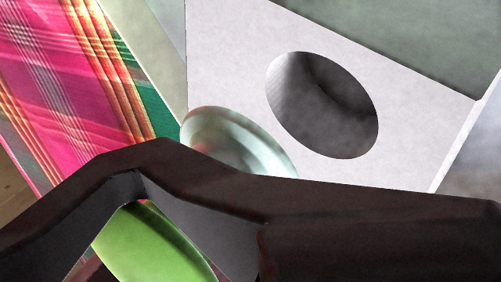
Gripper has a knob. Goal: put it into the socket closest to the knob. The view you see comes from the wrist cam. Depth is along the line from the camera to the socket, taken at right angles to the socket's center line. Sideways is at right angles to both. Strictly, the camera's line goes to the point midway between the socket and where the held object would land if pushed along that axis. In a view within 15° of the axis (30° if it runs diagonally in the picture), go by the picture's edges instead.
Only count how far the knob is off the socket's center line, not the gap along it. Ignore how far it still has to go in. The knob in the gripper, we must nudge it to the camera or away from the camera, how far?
Away from the camera, 7.4 mm.
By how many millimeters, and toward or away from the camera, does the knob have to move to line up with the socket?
7.4 mm away from the camera.
